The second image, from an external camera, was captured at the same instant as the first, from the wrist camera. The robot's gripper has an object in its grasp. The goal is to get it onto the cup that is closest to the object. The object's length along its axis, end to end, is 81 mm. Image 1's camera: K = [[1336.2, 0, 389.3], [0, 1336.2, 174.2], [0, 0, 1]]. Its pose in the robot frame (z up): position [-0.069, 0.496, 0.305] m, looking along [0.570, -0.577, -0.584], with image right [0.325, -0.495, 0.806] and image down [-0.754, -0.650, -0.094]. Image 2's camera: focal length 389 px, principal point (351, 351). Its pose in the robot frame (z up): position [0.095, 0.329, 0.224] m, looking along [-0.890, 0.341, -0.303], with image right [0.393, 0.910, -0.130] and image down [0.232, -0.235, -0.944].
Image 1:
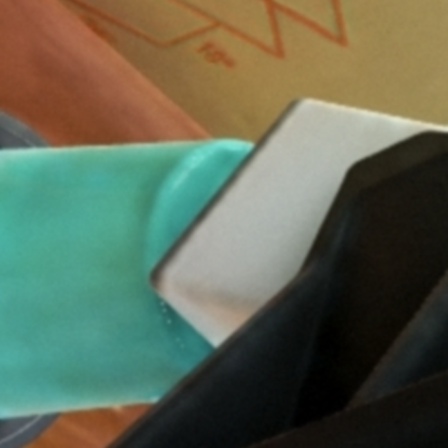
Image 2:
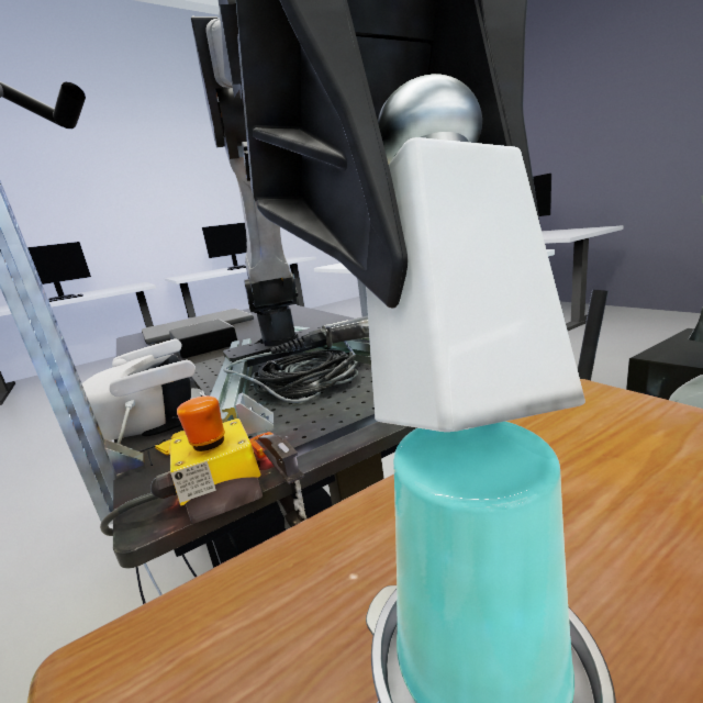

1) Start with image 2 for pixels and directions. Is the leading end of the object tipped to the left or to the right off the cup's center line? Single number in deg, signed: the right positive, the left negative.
6

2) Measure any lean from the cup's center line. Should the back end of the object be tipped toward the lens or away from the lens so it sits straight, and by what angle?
Toward the lens, 21°
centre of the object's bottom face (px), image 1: (298, 261)
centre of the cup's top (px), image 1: (246, 264)
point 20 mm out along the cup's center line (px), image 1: (352, 256)
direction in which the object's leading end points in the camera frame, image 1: [-0.57, -0.08, 0.82]
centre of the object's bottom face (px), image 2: (469, 414)
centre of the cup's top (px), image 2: (471, 451)
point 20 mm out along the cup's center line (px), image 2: (468, 375)
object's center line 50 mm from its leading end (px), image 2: (438, 210)
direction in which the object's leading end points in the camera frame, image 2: [0.13, 0.99, -0.07]
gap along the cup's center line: 10 mm
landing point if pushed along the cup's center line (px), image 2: (471, 451)
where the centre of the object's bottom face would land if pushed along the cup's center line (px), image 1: (246, 265)
